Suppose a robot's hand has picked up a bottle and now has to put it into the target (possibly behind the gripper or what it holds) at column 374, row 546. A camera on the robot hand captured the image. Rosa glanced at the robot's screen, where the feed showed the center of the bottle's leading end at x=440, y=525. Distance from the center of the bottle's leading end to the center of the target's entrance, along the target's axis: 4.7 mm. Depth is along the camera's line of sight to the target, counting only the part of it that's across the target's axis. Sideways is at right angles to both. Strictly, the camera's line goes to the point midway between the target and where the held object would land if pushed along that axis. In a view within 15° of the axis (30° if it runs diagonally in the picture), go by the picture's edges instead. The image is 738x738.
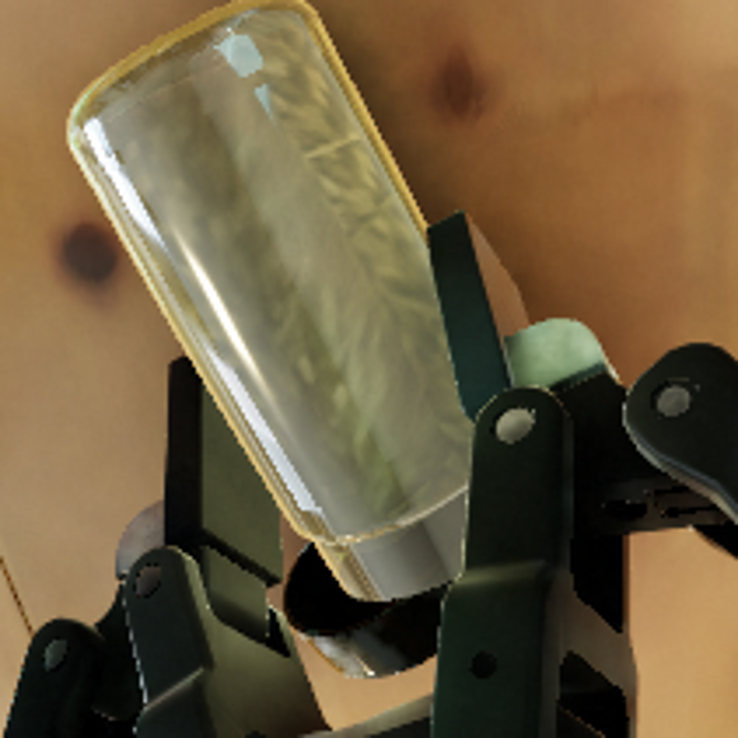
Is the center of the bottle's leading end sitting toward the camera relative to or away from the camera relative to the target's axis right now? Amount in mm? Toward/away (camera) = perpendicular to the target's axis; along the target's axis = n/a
Toward, 17.1 mm
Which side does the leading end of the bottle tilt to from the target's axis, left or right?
Left
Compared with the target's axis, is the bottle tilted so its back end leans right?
Yes
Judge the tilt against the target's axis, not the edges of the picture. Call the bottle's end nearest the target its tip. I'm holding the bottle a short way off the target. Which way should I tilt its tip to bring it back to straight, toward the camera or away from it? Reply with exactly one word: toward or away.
away
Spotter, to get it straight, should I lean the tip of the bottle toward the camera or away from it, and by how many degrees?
Away from the camera, 6°
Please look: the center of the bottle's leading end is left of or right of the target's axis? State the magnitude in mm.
Right, 11.7 mm
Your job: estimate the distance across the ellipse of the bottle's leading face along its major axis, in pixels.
232 px
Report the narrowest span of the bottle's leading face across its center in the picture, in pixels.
97 px
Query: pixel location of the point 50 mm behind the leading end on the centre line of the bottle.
x=296, y=269
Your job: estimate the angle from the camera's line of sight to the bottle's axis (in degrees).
65°
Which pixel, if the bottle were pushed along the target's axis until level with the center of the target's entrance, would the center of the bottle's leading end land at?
x=454, y=543
